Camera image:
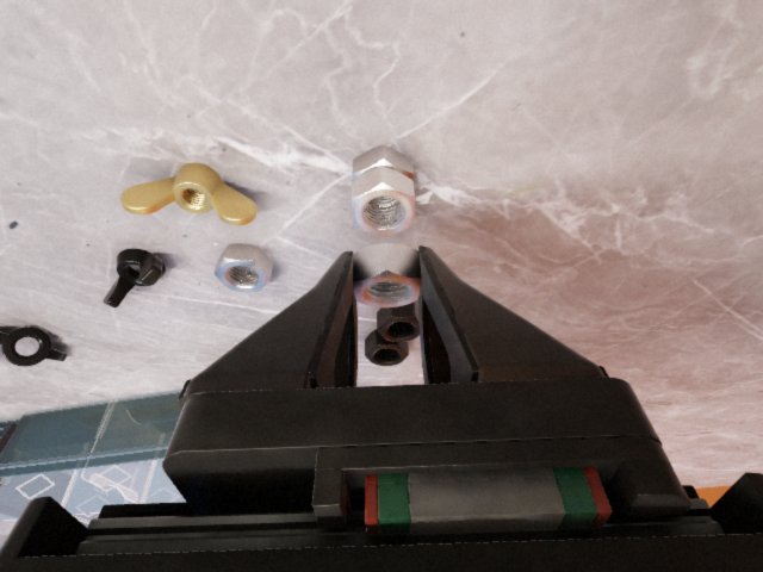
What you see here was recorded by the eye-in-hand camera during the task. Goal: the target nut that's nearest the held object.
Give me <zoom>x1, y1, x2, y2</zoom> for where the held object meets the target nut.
<zoom>270, 120, 490, 340</zoom>
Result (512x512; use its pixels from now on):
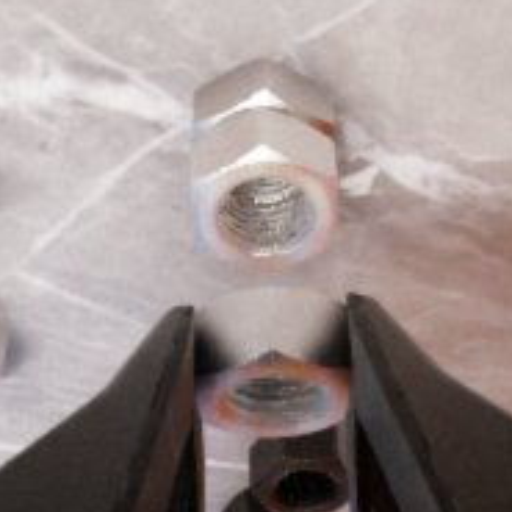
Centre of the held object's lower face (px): (272, 328)
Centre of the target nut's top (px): (264, 217)
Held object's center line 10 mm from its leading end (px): (274, 392)
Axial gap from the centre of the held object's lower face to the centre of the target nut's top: 27.1 mm
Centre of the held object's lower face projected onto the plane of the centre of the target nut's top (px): (267, 205)
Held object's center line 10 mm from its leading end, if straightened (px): (273, 382)
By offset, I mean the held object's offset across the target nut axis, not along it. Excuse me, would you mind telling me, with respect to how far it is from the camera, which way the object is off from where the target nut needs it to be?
Too near the camera
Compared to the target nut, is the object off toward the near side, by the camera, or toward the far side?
Toward the near side, 2.5 mm.
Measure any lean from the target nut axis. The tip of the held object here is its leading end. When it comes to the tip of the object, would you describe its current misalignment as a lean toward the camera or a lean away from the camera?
Toward
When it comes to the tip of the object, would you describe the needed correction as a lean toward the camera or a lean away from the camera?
Away
